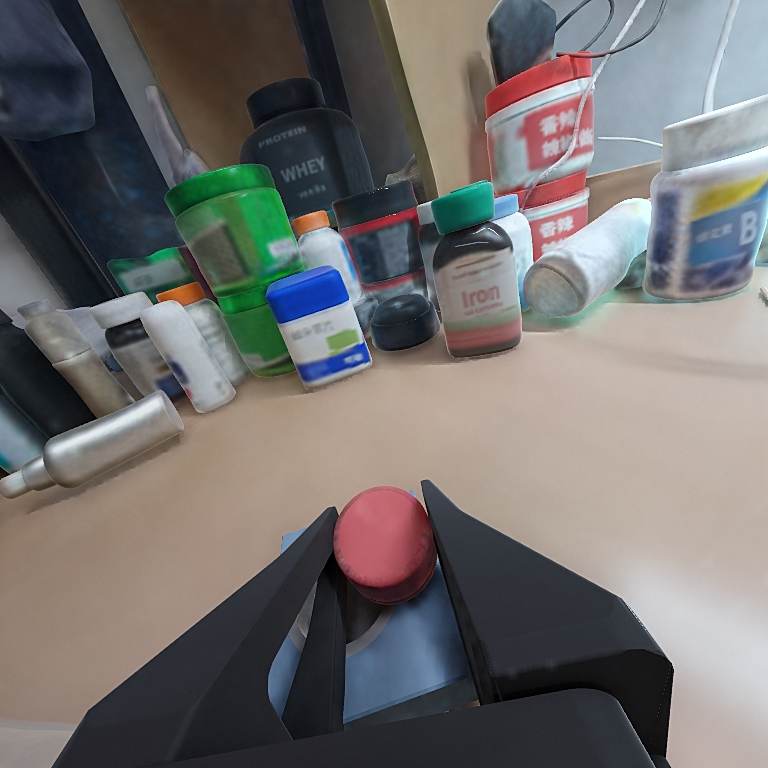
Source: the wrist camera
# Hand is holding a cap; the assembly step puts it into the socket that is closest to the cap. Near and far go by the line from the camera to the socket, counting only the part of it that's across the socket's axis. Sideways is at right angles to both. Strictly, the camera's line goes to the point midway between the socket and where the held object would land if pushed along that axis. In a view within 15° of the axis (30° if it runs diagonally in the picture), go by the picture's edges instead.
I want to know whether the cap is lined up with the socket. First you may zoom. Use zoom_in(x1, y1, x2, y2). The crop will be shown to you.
zoom_in(260, 320, 630, 690)
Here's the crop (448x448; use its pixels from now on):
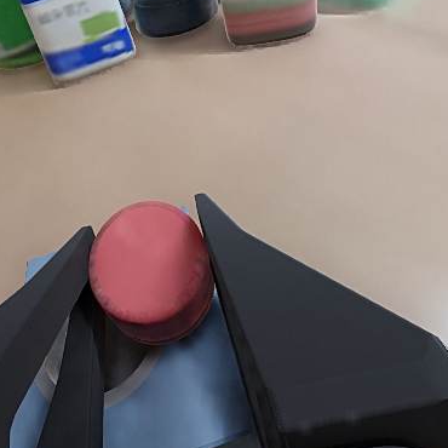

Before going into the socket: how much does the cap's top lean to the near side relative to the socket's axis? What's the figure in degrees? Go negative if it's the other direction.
14.9

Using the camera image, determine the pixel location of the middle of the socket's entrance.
(99, 325)

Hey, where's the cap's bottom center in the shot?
(158, 279)

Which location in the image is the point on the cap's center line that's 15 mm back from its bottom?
(147, 258)

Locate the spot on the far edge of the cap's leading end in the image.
(130, 235)

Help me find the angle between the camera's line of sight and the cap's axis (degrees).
21.7°

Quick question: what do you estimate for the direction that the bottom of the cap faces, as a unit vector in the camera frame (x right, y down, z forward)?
[0.21, 0.70, 0.68]

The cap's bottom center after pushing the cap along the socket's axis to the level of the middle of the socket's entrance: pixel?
(163, 290)
